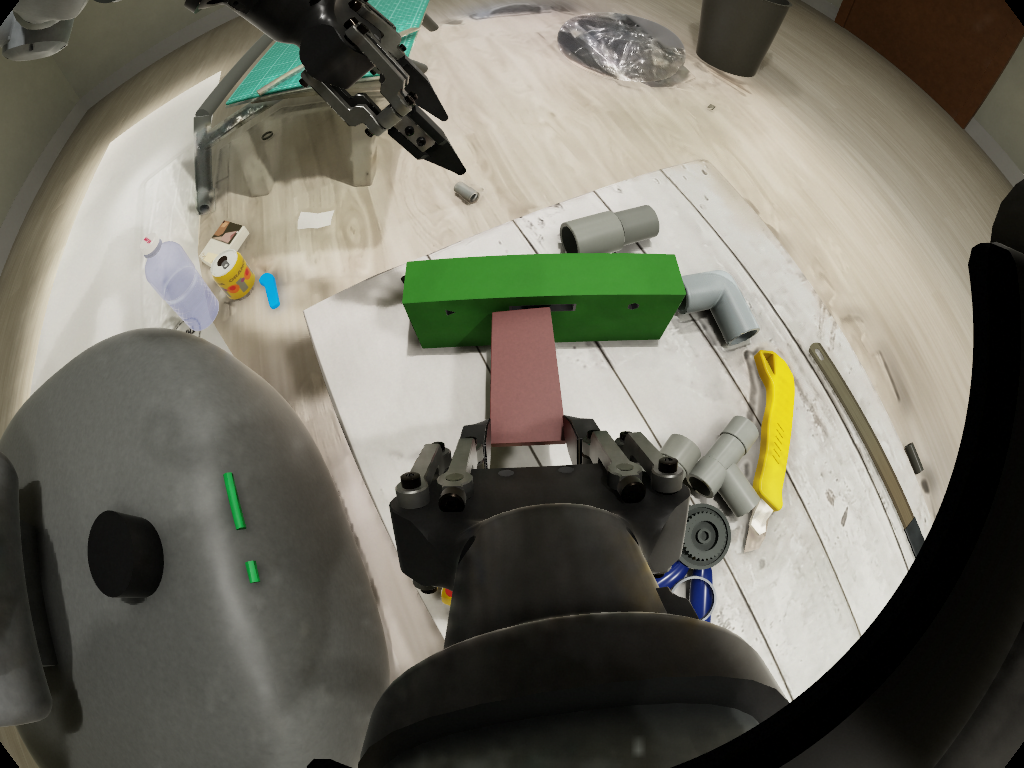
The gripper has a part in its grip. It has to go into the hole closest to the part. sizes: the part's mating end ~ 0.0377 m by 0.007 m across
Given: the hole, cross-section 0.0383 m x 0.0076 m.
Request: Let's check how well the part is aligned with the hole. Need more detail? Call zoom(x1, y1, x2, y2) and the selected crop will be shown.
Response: zoom(400, 280, 600, 480)
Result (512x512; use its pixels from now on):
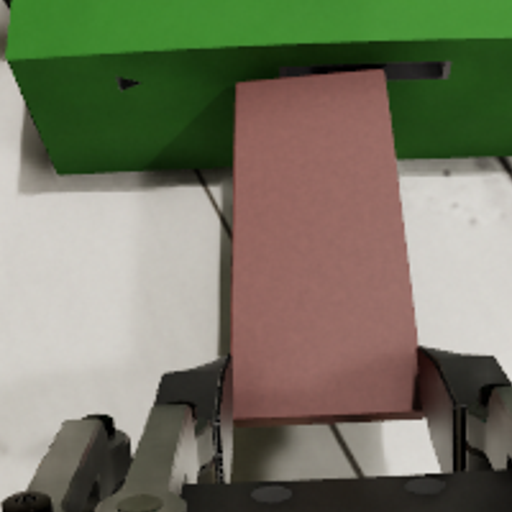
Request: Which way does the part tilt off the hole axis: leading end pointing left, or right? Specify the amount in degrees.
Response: 0°
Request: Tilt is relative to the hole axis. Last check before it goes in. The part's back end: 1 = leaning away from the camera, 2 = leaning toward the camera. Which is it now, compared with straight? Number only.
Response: 2
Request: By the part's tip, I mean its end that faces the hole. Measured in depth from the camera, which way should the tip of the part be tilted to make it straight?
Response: Toward the camera
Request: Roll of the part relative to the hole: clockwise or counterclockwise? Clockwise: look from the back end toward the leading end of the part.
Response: counterclockwise
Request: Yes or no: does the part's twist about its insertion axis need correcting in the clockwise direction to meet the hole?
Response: Yes
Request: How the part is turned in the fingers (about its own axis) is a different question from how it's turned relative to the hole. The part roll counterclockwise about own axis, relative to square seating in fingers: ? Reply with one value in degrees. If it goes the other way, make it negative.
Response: 5
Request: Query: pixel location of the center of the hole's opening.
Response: (365, 72)
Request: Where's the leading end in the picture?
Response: (310, 81)
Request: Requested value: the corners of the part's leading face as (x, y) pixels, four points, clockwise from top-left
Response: (234, 80), (384, 67), (385, 83), (238, 96)
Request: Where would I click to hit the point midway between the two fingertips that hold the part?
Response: (323, 360)
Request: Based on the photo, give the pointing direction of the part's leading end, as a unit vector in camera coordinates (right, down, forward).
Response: [-0.03, -0.91, 0.40]
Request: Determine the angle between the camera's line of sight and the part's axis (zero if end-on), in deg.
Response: 57°
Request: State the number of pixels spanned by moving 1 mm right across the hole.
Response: 4.1
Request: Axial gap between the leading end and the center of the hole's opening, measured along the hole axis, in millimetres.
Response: 2 mm
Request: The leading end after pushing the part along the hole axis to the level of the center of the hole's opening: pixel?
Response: (310, 75)
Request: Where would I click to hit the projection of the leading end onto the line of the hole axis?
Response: (366, 78)
